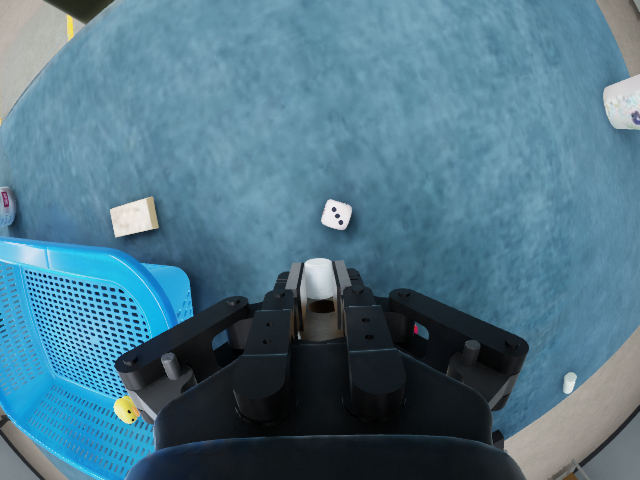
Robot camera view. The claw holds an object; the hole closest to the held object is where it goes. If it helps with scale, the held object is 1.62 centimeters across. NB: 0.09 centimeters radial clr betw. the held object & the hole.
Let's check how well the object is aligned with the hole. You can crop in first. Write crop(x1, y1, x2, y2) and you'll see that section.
crop(270, 250, 370, 350)
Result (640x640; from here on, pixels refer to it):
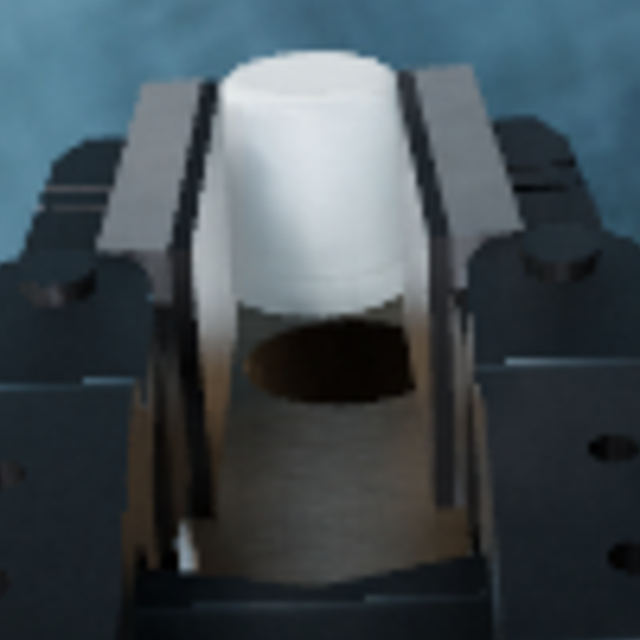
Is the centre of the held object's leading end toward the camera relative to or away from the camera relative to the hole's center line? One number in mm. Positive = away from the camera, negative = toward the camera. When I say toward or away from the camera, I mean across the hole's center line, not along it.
-2.2
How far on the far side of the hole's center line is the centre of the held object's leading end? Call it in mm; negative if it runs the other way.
-2.2
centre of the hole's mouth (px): (345, 361)
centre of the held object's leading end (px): (318, 279)
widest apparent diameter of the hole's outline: 201 px
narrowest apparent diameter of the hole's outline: 84 px
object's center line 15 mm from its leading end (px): (311, 116)
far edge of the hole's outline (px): (342, 320)
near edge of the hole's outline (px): (347, 405)
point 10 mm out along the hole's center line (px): (340, 258)
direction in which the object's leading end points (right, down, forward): [0.04, 0.98, 0.21]
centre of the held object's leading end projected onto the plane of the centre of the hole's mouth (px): (323, 372)
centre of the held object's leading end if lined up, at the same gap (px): (340, 268)
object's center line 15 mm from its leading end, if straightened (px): (310, 115)
